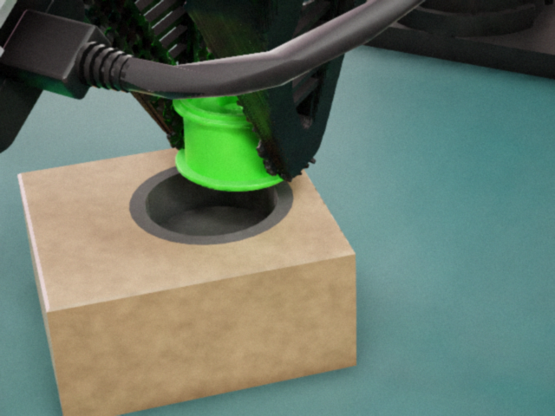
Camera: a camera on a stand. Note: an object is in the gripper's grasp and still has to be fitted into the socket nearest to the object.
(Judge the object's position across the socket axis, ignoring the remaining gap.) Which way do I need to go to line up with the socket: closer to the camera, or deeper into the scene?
Closer to the camera.
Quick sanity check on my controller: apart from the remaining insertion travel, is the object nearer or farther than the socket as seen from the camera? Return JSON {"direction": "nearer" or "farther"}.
{"direction": "farther"}
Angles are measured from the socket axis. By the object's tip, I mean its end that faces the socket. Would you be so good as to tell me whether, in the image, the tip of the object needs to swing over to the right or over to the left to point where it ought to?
It needs to swing 2° over to the right.
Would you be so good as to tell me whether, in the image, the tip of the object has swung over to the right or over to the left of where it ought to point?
It has swung 2° over to the left.
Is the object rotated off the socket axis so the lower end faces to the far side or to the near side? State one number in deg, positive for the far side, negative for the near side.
-3
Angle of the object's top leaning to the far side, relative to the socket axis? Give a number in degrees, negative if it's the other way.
3
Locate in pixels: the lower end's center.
(238, 165)
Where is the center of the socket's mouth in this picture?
(211, 200)
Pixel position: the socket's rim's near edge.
(213, 235)
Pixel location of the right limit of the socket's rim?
(277, 195)
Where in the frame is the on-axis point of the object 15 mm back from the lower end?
(237, 115)
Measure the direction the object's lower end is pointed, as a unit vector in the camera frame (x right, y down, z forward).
[0.01, 0.88, 0.48]
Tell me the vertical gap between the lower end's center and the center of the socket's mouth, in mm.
6.1
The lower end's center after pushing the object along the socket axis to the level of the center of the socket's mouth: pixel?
(239, 184)
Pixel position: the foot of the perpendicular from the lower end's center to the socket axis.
(209, 180)
